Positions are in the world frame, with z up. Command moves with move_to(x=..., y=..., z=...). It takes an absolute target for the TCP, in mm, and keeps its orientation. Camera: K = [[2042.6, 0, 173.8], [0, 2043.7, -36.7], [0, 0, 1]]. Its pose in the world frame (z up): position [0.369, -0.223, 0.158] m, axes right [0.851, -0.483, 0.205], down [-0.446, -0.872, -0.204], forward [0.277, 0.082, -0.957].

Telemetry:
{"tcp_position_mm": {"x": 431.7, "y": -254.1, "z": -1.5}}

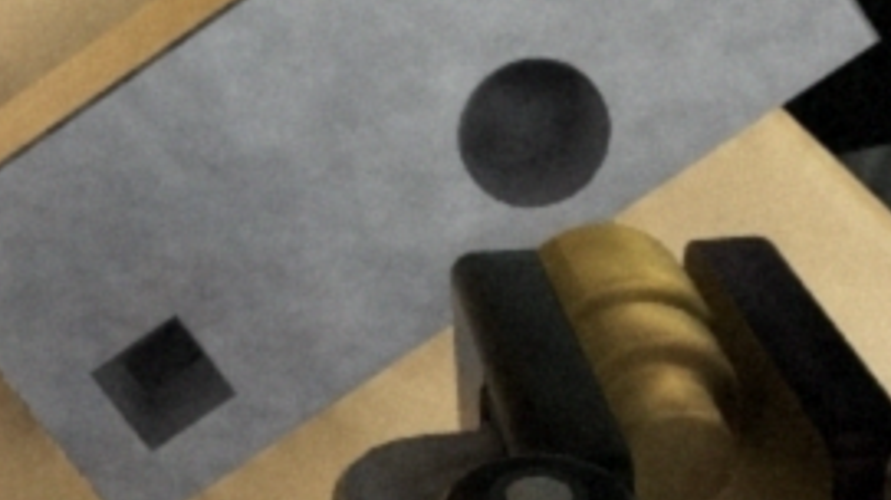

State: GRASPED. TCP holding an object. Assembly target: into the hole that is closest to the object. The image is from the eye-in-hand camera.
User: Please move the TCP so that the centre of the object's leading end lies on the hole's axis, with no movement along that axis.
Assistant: move_to(x=435.7, y=-256.3, z=-0.7)
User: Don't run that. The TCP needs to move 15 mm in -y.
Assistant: move_to(x=431.7, y=-269.1, z=-1.5)
